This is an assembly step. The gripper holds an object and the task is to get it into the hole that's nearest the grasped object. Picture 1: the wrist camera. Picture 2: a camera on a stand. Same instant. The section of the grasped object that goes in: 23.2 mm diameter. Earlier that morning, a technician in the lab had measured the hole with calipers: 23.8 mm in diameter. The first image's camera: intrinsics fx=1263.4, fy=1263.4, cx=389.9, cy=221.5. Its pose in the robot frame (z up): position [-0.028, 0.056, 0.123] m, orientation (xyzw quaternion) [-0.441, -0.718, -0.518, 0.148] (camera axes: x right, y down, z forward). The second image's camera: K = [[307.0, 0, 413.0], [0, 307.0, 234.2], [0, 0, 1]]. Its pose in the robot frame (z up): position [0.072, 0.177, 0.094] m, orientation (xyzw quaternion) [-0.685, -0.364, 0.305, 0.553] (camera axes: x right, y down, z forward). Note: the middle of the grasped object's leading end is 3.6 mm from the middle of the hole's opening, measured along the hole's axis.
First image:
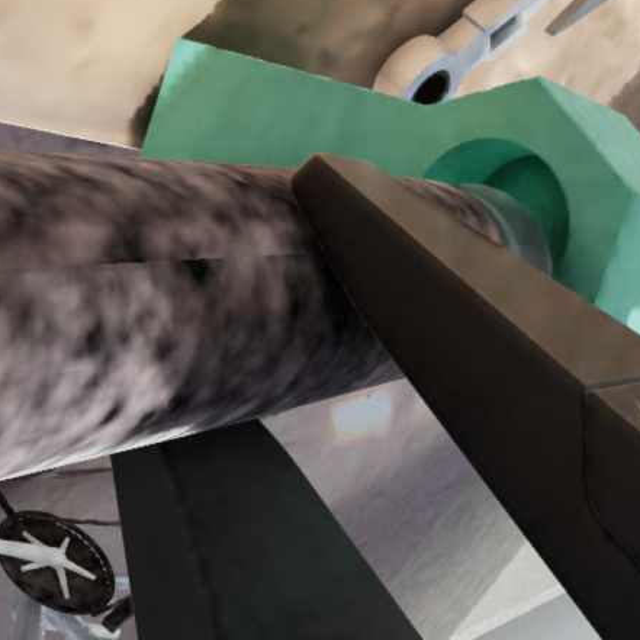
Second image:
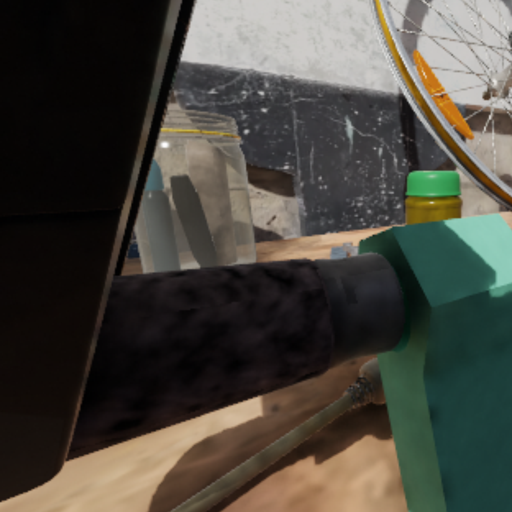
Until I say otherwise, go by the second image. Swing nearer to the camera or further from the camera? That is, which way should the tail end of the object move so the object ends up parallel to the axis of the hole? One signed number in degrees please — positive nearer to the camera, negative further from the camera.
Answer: -4

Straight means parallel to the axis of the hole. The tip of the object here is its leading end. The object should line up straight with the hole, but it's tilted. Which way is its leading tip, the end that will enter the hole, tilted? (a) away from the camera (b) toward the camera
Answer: a

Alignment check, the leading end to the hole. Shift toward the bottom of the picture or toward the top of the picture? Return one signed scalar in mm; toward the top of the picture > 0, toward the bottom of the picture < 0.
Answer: -1.4

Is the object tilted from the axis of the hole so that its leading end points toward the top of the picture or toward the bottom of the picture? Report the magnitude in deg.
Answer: 2 deg down

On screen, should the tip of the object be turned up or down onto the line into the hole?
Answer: up

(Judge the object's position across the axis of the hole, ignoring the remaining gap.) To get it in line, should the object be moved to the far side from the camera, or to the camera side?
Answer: To the far side from the camera, 6.0 mm.

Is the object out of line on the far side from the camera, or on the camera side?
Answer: On the camera side, 6.0 mm.
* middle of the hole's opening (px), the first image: (485,224)
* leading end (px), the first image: (474,269)
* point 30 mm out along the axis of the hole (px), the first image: (376,205)
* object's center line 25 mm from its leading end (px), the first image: (385,276)
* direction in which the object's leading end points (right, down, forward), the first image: [0.46, 0.00, 0.89]
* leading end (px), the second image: (381,300)
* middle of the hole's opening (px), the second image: (385,304)
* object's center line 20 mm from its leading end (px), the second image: (292,319)
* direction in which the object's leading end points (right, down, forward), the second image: [0.81, -0.07, 0.58]
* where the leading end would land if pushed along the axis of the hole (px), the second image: (394,296)
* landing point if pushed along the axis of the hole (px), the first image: (485,270)
